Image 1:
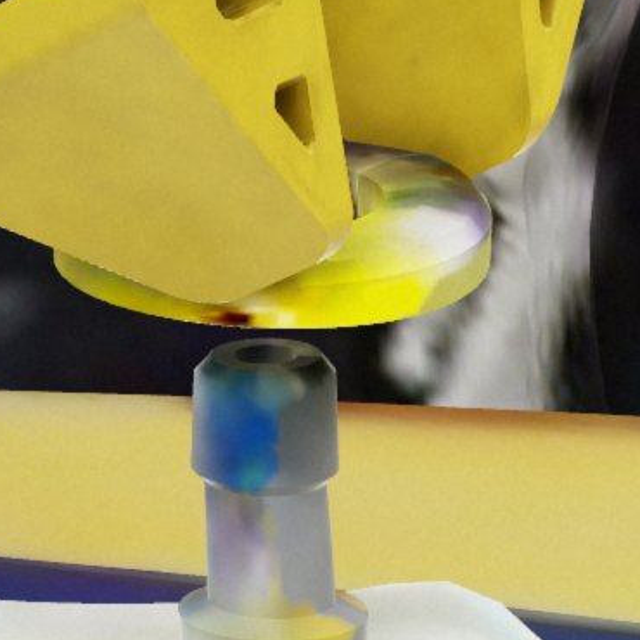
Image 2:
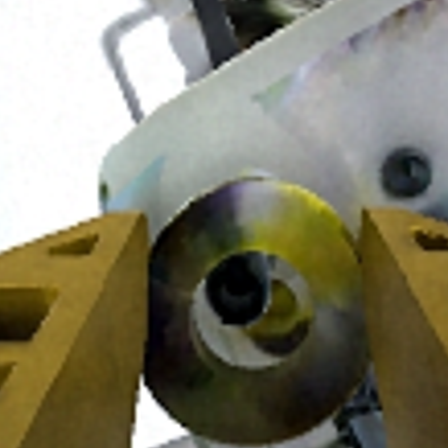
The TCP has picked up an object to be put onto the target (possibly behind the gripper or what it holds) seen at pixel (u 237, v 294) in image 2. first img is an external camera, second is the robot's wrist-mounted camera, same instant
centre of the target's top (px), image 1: (265, 354)
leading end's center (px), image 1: (276, 260)
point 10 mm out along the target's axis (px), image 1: (264, 240)
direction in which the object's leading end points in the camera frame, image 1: [-0.02, 0.96, 0.29]
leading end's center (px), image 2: (250, 301)
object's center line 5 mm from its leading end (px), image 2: (250, 315)
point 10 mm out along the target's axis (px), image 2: (235, 321)
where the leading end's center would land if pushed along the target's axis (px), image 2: (251, 278)
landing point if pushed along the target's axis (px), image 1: (276, 366)
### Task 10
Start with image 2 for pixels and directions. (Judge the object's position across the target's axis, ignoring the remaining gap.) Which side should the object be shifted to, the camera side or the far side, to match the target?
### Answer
The far side, 2.7 mm.
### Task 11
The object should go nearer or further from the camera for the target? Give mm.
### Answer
Further, 2.7 mm.
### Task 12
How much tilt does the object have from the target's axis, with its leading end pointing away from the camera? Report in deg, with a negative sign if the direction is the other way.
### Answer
1.6
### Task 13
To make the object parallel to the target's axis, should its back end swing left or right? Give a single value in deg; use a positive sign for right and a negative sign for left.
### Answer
0.0
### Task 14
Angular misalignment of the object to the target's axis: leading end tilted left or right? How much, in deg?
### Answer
0.0°
